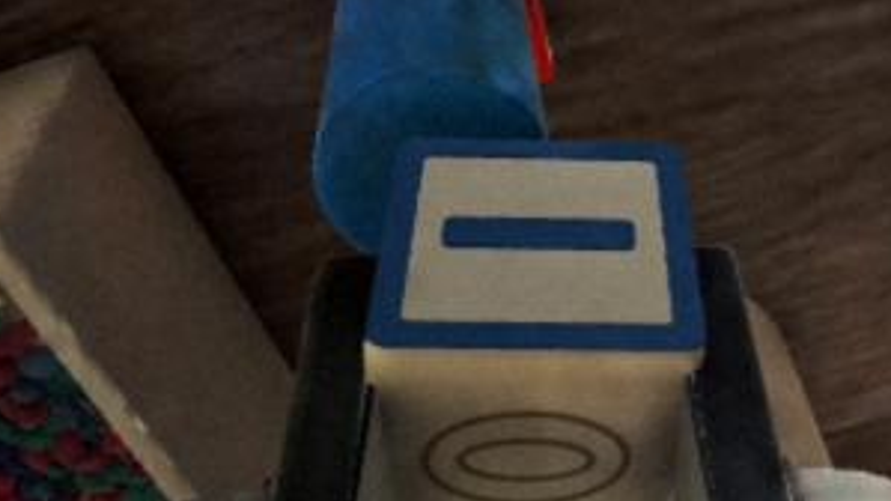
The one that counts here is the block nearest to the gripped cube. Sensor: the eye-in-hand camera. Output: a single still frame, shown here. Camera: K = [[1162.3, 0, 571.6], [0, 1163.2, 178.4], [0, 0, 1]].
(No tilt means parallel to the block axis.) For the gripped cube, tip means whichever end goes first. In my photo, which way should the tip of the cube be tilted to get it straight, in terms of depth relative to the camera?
Away from the camera
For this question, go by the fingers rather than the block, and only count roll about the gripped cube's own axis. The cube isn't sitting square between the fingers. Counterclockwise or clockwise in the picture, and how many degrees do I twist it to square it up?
Counterclockwise, 5°
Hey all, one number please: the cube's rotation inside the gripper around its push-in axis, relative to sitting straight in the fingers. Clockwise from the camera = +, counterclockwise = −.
5°
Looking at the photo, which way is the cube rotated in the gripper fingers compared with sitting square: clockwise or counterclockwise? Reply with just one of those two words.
clockwise
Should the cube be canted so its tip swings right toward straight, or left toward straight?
Left
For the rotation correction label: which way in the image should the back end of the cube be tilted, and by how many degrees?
Right, 4°
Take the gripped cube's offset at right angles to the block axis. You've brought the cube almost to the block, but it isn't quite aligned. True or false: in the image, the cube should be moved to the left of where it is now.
True
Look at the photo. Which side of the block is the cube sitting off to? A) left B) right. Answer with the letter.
B
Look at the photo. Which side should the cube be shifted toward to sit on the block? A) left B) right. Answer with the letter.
A
